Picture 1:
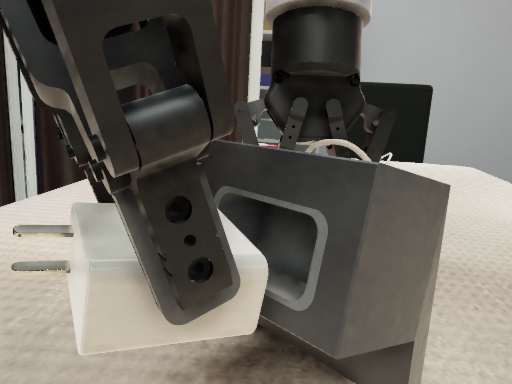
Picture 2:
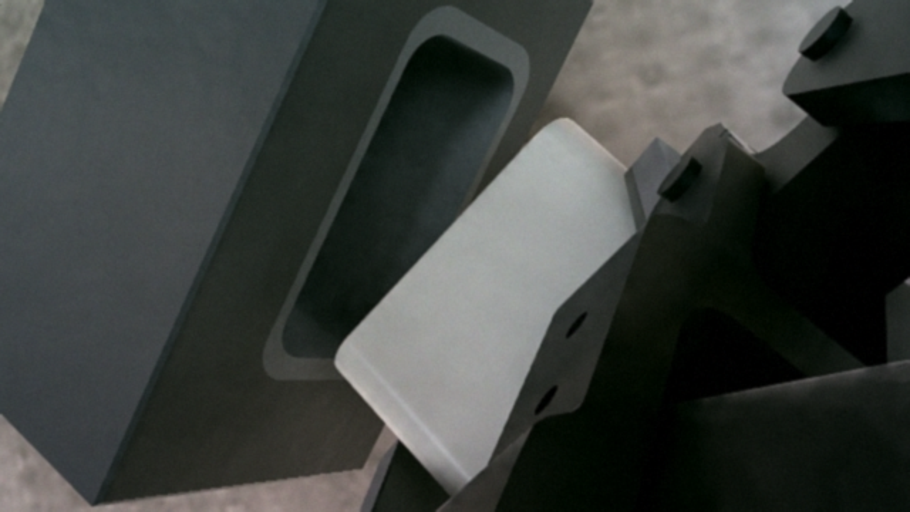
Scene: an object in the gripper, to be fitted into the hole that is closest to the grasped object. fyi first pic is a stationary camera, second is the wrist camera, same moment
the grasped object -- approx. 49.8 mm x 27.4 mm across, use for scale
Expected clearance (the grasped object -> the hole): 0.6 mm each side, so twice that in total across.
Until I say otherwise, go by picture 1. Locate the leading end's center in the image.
(231, 263)

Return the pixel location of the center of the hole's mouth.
(257, 241)

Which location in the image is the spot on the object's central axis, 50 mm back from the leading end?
(77, 269)

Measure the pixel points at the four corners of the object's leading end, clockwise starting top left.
(212, 201), (272, 262), (254, 341), (201, 264)

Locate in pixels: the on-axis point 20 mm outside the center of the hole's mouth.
(213, 238)

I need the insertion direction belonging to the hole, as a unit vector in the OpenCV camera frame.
[0.72, 0.12, 0.68]

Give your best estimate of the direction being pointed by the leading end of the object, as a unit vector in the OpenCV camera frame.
[0.88, 0.04, 0.48]

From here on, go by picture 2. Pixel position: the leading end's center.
(467, 253)

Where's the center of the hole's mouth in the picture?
(403, 209)

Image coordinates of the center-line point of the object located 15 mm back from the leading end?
(534, 320)

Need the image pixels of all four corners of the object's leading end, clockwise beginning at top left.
(560, 105), (596, 156), (390, 375), (319, 363)

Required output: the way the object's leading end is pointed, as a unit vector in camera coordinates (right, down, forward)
[-0.66, -0.67, 0.34]

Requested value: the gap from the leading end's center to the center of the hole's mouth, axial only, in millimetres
8.0 mm

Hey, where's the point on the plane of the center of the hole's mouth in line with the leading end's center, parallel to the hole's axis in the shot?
(429, 230)

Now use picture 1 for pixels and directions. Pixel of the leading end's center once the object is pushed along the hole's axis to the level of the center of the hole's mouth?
(248, 264)

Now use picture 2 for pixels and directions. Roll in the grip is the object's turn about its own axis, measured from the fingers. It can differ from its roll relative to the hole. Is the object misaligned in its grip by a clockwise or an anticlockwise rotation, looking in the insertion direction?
Clockwise

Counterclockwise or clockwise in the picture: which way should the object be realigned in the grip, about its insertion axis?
counterclockwise

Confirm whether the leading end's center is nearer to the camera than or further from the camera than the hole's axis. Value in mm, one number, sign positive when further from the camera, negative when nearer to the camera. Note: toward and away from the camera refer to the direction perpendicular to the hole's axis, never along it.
9.2

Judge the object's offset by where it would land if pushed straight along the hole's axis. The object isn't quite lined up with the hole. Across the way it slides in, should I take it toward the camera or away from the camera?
toward

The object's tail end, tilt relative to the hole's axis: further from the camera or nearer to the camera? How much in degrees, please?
Further, 9°

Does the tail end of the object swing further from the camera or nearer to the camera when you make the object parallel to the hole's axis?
Nearer

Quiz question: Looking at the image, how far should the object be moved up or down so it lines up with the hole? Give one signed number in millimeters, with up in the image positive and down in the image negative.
+0.6 mm

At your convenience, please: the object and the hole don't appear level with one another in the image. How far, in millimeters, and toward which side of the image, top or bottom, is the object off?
Toward the bottom, 0.6 mm

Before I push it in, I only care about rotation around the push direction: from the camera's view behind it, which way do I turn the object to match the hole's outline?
Counterclockwise

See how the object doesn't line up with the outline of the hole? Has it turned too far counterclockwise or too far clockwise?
clockwise

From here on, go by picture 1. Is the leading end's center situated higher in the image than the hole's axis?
No

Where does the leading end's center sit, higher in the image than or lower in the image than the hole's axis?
Lower
